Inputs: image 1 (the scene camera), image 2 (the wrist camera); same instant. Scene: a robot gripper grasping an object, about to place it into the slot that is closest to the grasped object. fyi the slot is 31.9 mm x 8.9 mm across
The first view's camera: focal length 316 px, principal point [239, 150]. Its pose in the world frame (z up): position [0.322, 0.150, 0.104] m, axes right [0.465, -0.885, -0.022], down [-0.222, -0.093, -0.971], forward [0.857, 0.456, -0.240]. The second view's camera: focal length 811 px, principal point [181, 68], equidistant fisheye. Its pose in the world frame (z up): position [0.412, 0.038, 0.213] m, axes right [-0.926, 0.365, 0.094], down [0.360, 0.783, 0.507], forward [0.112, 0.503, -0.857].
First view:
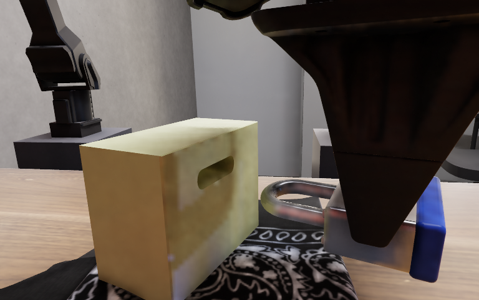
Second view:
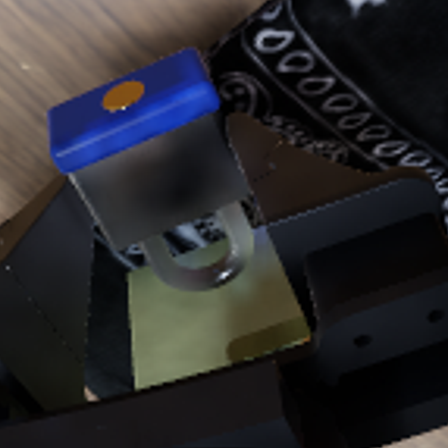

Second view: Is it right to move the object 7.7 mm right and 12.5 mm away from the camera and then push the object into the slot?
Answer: Not yet. That move goes the wrong way. Twist the object 6° clockwise, as seen from its back end. Move the object 7.7 mm right and 12.5 mm towards the camera. Then guide it straight in.
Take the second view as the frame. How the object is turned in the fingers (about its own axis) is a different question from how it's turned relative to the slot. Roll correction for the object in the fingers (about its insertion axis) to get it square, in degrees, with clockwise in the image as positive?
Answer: 8°
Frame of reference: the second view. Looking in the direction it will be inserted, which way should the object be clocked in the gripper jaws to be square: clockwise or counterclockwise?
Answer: Clockwise
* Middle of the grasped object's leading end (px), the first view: [263, 192]
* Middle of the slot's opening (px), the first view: [217, 171]
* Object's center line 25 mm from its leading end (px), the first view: [315, 201]
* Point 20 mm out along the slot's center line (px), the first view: [256, 177]
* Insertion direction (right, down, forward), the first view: [-0.88, -0.09, 0.46]
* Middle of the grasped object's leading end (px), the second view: [219, 283]
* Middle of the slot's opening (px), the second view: [276, 336]
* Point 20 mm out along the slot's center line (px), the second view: [255, 295]
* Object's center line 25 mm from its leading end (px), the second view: [189, 225]
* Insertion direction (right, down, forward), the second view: [0.37, 0.78, 0.50]
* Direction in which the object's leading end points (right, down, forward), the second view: [0.35, 0.79, 0.49]
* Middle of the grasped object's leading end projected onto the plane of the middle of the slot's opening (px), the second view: [239, 320]
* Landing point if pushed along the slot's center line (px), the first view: [228, 186]
